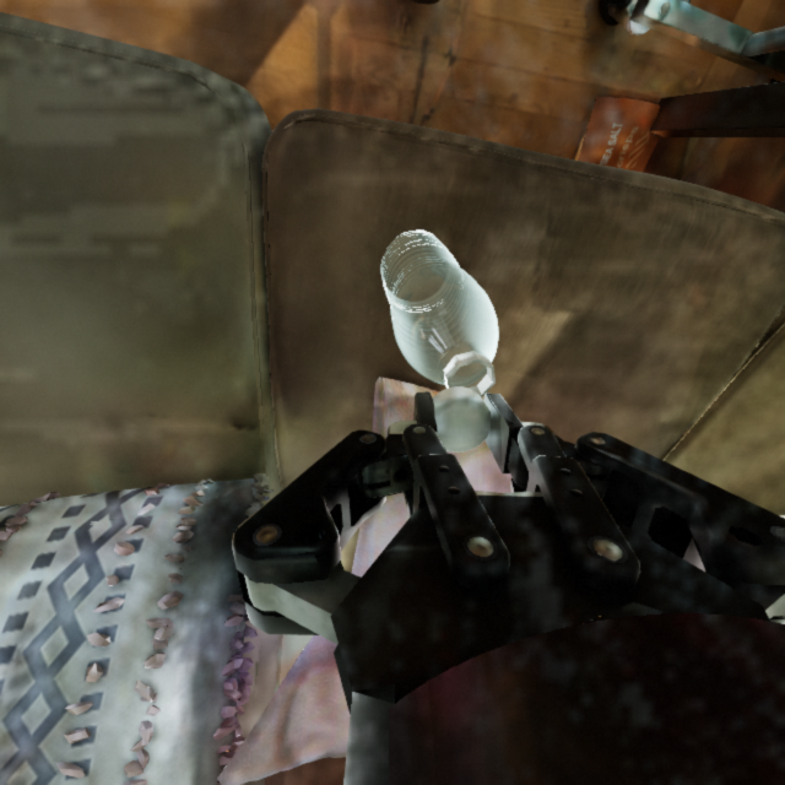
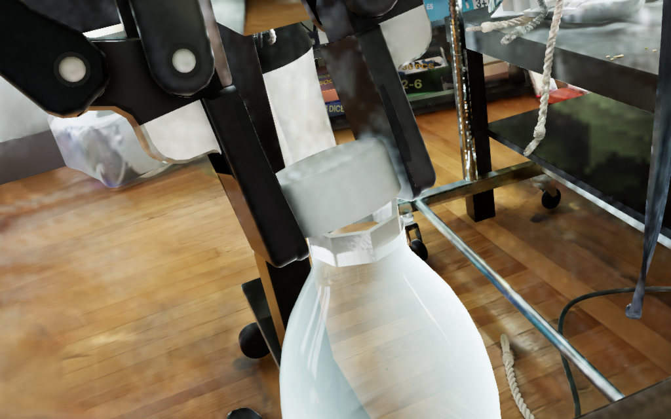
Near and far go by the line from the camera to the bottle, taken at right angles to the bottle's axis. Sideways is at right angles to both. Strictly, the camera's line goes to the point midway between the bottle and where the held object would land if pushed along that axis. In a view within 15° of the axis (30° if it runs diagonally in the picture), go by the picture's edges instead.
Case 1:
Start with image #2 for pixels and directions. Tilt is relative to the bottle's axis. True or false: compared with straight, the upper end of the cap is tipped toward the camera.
False
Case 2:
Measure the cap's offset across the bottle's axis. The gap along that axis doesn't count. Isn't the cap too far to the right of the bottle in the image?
No
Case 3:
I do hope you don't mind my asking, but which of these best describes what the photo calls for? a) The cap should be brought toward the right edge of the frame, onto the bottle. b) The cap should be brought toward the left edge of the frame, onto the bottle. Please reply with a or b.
a
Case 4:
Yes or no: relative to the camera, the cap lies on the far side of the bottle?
No
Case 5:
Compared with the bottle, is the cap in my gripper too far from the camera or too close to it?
It's too close to the camera.
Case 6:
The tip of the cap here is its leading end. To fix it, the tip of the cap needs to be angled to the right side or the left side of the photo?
It needs to be angled to the left side.
